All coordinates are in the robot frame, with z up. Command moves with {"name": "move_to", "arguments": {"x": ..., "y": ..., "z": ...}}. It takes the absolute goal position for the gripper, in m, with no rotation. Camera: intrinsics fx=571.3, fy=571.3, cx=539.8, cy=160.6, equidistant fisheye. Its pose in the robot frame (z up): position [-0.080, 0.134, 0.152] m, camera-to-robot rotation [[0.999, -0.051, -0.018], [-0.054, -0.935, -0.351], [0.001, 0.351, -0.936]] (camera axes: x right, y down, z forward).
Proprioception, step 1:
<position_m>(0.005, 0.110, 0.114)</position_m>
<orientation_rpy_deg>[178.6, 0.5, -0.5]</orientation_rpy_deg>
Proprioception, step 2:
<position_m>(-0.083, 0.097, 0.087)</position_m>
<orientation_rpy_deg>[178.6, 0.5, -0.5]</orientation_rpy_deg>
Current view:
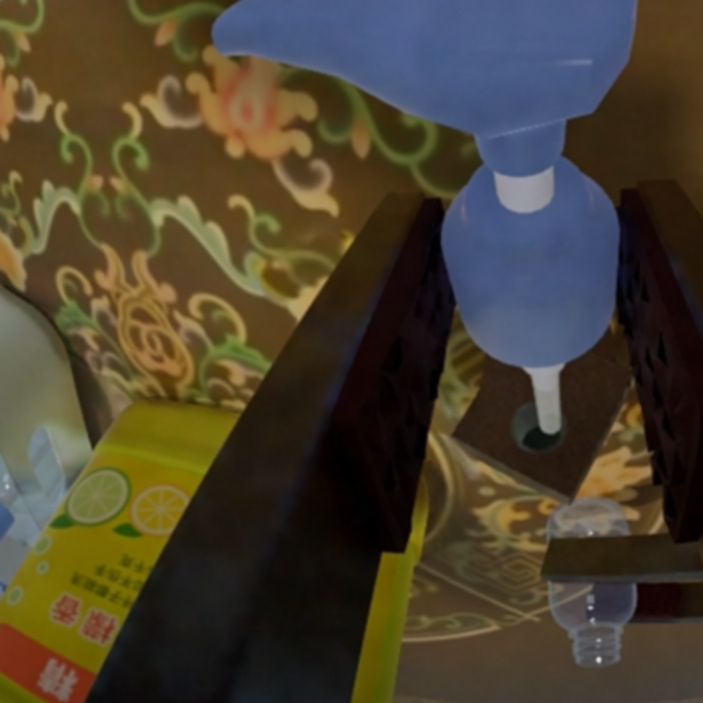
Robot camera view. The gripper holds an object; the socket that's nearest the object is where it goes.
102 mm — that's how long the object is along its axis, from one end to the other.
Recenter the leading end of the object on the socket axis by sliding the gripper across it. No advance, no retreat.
{"name": "move_to", "arguments": {"x": -0.086, "y": 0.097, "z": 0.087}}
